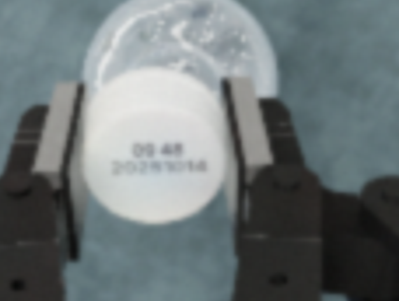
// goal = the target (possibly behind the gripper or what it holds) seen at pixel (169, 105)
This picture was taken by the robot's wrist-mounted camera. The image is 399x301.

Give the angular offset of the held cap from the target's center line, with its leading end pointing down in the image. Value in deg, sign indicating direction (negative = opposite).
-21
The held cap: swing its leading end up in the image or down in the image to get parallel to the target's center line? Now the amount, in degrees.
down, 21°
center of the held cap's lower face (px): [154, 130]
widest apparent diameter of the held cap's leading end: 142 px
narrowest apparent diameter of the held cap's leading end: 119 px
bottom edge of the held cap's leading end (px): [154, 187]
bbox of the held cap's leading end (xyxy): [83, 67, 225, 187]
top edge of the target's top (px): [169, 56]
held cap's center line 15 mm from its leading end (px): [154, 169]
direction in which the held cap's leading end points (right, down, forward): [0.03, -0.33, 0.94]
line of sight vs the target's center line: 10°
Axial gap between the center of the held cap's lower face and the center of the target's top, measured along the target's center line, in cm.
Hard to tell when looking along the axis: probably 2.50 to 4.70 cm. A side view would help.
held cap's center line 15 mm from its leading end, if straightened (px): [147, 144]
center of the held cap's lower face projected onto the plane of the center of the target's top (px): [167, 105]
